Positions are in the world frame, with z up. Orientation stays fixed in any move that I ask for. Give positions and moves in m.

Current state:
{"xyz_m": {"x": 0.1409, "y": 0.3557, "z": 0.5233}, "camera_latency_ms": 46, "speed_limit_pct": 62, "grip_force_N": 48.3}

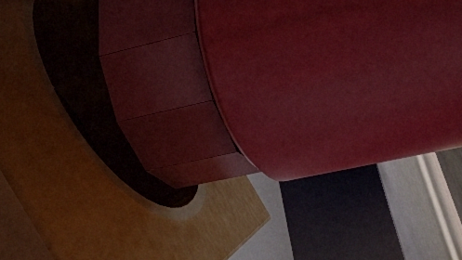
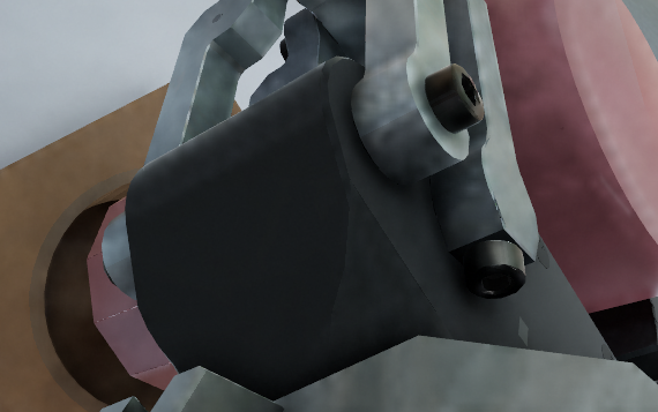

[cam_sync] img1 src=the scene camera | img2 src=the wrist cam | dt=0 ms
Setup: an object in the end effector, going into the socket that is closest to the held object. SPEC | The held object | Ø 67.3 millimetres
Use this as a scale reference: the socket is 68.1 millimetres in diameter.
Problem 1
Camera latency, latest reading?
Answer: 46 ms
